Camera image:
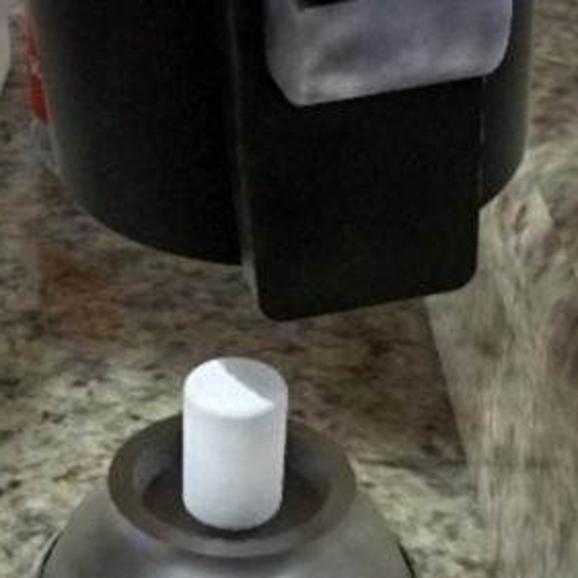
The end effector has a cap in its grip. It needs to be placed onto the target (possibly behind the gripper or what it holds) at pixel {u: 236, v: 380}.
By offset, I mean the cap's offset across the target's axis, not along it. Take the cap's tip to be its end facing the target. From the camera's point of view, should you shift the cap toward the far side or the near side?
The near side
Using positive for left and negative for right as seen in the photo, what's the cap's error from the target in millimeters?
-5 mm
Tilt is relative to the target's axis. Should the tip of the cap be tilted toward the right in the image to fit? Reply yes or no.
no
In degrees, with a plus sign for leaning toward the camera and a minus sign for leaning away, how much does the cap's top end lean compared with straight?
+7°
